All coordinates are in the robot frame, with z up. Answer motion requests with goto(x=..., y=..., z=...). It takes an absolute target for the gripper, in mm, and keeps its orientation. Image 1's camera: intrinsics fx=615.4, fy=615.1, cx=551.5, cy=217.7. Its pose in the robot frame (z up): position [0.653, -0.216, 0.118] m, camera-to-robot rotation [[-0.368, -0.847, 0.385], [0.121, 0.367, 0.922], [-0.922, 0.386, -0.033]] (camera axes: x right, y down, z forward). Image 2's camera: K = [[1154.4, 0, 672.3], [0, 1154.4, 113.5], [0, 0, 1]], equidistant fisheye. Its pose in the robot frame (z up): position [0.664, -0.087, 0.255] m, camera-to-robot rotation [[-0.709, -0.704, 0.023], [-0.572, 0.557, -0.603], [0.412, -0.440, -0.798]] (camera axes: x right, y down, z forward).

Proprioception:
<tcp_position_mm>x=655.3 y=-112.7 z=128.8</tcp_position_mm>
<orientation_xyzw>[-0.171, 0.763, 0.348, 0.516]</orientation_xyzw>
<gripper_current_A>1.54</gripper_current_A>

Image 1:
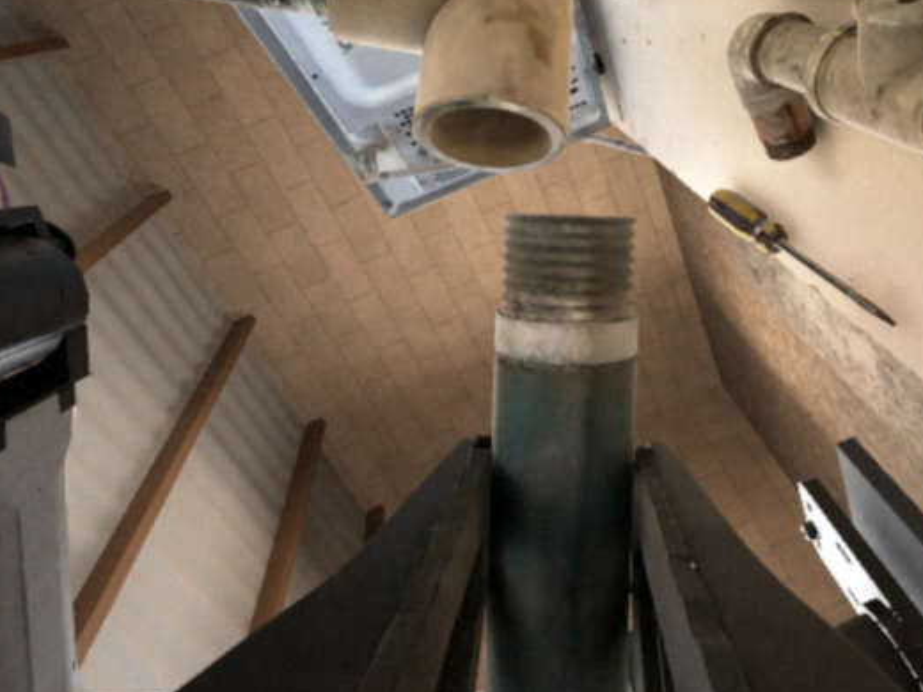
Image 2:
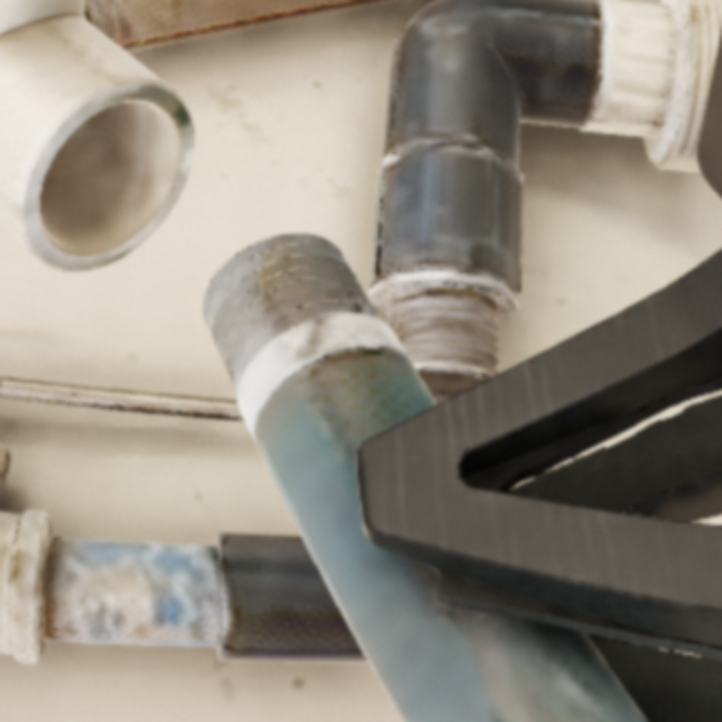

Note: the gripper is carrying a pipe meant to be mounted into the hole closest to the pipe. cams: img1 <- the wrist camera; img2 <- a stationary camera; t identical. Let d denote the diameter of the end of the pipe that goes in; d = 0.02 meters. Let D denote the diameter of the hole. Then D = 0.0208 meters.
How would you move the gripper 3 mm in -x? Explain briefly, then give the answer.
Now at x=655.3 y=-112.7 z=128.8
Move by x=-3.0 y=0.0 z=0.0
x: 655.3 - 3.0 = 652.3
y: -112.7 + 0.0 = -112.7
z: 128.8 + 0.0 = 128.8
So: goto(x=652.3, y=-112.7, z=128.8)

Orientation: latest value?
[-0.171, 0.763, 0.348, 0.516]

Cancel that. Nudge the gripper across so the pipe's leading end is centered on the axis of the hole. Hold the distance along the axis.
goto(x=661.7, y=-104.3, z=142.9)
